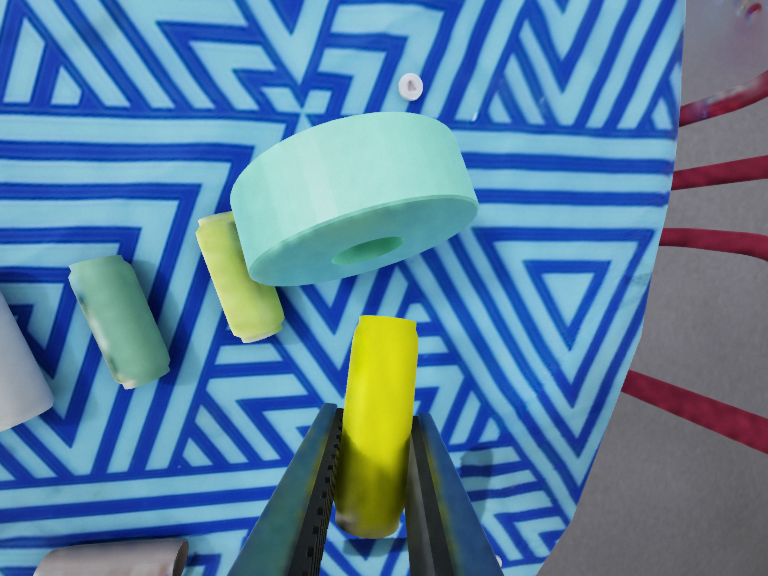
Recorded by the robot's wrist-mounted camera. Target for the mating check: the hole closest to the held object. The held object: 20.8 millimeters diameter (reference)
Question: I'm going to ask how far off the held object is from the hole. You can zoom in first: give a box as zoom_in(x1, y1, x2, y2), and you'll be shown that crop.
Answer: zoom_in(220, 60, 690, 530)
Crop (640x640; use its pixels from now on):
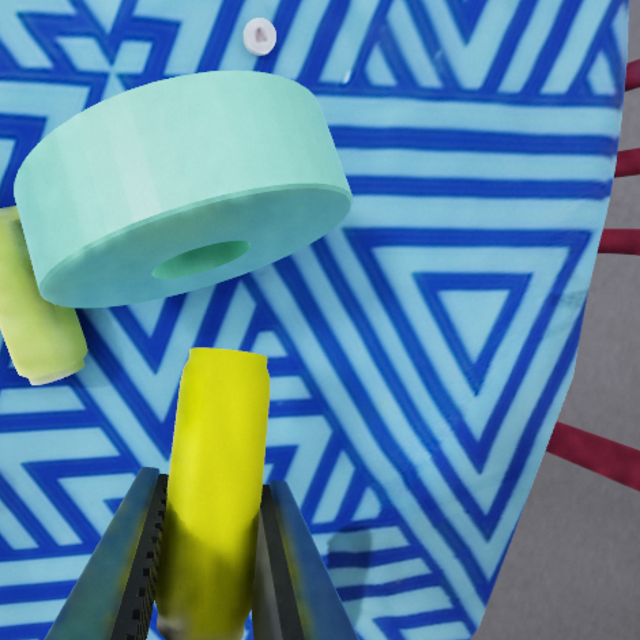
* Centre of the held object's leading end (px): (228, 353)
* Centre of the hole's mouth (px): (201, 260)
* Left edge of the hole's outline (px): (152, 275)
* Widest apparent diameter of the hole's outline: 103 px
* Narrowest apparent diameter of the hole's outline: 24 px
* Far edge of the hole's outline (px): (204, 271)
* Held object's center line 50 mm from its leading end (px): (204, 588)
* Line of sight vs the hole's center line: 77 degrees
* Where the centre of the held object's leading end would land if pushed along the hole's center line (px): (199, 259)
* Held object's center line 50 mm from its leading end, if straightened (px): (294, 570)
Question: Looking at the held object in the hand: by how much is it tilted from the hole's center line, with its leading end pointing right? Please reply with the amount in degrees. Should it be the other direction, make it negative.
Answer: 23
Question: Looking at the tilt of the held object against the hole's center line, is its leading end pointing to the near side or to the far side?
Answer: Far side
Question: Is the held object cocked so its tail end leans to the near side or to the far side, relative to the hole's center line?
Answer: Near side
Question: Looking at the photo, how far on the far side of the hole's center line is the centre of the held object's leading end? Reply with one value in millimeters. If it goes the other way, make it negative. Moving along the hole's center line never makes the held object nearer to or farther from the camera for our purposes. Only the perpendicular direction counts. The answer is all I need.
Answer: -1.9
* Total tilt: 24 degrees
